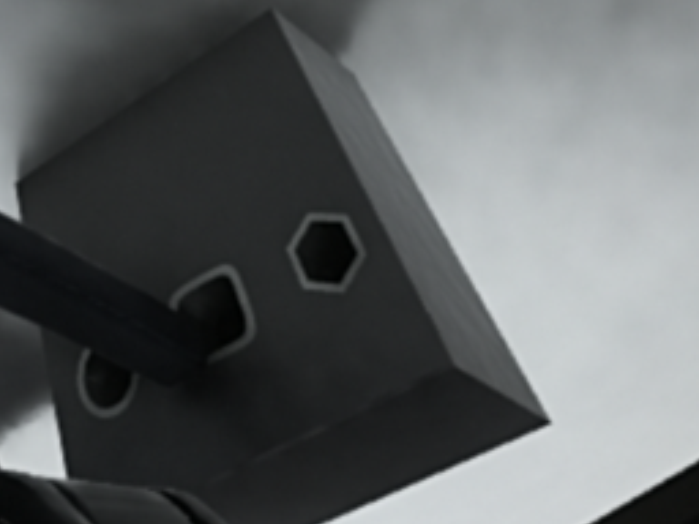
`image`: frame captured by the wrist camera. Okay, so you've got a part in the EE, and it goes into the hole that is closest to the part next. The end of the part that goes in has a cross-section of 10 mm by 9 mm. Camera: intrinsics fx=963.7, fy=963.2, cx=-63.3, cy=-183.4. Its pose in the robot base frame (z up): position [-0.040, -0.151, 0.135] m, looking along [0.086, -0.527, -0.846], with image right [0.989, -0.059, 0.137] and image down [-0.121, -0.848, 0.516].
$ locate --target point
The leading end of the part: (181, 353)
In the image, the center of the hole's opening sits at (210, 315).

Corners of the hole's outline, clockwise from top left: (173, 299), (228, 267), (251, 332), (192, 364)
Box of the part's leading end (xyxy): [151, 315, 213, 393]
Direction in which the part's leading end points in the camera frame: [0.71, 0.54, 0.46]
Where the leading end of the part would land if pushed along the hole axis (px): (185, 355)
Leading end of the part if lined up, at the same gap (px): (206, 313)

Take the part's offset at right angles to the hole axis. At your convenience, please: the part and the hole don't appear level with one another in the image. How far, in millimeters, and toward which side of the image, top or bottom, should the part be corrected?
Toward the top, 7 mm

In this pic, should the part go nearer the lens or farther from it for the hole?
Nearer

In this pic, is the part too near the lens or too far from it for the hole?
Too far

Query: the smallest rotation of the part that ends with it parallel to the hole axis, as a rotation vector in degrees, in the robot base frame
[-1, -1, 1]

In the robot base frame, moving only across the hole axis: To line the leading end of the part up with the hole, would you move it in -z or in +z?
-z

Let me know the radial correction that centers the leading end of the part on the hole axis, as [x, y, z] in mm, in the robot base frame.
[5.1, 4.8, -3.2]

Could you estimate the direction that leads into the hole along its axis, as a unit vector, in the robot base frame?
[0.68, -0.73, 0.00]
